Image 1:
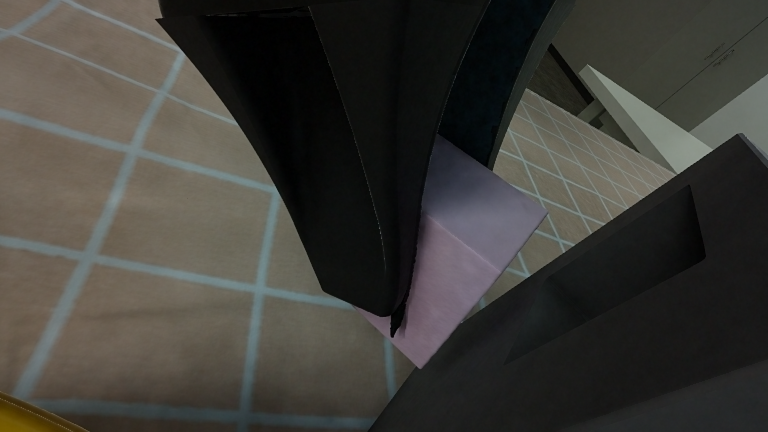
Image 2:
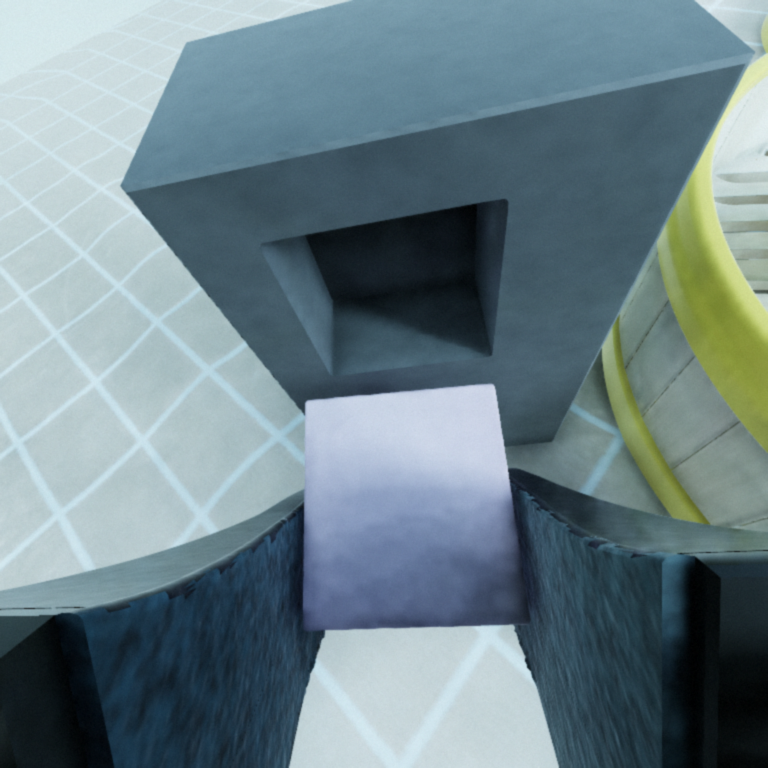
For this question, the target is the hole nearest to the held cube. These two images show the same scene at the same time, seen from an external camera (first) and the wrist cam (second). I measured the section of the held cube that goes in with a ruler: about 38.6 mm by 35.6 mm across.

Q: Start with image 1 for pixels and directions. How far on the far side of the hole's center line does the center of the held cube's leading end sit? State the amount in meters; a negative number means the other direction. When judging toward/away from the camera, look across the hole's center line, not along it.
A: +0.014
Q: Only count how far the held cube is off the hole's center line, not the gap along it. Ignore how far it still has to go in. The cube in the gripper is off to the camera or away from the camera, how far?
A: Away from the camera, 14 mm.
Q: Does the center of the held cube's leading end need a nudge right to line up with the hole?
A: Yes
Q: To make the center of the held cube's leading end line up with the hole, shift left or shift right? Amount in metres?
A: Right, 0.020 m
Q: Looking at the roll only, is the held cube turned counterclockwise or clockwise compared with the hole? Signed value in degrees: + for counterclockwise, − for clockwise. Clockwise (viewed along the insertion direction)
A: -2
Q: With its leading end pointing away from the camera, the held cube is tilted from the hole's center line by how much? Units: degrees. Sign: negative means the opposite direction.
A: -7
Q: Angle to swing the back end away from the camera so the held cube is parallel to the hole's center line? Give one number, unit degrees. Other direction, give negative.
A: -7
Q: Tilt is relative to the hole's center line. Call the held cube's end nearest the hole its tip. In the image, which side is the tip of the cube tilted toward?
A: Right
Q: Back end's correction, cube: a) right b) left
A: a
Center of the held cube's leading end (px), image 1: (487, 290)
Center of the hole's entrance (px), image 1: (598, 272)
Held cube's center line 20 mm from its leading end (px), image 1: (426, 240)
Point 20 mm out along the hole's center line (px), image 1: (527, 202)
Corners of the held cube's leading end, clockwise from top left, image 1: (553, 212), (505, 275), (420, 371), (477, 299)
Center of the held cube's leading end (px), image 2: (405, 414)
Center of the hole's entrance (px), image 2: (397, 311)
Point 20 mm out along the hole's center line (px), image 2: (406, 405)
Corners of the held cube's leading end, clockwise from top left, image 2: (303, 395), (494, 378), (476, 427), (347, 437)
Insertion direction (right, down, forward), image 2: [-0.05, -0.86, 0.51]
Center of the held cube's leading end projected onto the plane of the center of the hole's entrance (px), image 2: (402, 379)
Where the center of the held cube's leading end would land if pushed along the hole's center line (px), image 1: (514, 319)
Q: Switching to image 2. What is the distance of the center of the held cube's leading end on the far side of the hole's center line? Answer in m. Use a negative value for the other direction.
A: +0.025
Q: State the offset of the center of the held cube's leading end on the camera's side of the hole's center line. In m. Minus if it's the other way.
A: -0.025
